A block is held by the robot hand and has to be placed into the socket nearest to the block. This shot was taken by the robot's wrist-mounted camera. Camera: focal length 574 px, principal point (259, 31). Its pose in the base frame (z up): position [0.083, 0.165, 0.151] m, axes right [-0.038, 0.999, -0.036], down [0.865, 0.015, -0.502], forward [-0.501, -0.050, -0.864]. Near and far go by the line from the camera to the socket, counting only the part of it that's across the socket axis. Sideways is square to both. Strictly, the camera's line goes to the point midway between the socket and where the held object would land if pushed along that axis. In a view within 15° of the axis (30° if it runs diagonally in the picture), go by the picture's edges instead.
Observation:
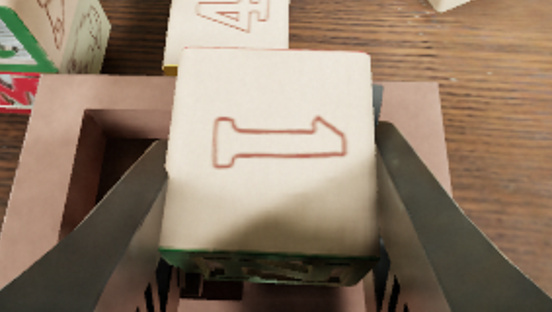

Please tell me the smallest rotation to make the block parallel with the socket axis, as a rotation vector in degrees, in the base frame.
[0, 0, 0]
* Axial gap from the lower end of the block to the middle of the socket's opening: 4.3 mm
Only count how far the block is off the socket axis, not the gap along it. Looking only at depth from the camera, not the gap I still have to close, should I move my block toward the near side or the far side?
Toward the far side.
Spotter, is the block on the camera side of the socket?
Yes
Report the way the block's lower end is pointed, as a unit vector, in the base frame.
[0.00, -0.01, -1.00]
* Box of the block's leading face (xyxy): [184, 116, 355, 287]
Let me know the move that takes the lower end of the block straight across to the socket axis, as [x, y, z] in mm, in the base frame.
[-0.2, -22.5, 0.0]
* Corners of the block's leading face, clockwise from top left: (201, 116), (350, 121), (355, 287), (184, 279)
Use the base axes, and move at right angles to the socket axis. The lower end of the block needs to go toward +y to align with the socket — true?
No
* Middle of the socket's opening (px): (156, 196)
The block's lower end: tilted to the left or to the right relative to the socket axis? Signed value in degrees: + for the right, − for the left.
0
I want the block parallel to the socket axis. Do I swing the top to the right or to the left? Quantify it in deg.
0°
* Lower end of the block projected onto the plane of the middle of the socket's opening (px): (273, 200)
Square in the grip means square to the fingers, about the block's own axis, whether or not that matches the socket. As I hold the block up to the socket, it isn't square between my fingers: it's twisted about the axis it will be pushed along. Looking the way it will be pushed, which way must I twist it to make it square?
Counterclockwise
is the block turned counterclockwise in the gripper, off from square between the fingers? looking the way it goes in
no
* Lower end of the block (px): (272, 195)
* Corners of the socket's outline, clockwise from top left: (84, 108), (251, 111), (242, 301), (46, 293)
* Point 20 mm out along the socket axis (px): (133, 165)
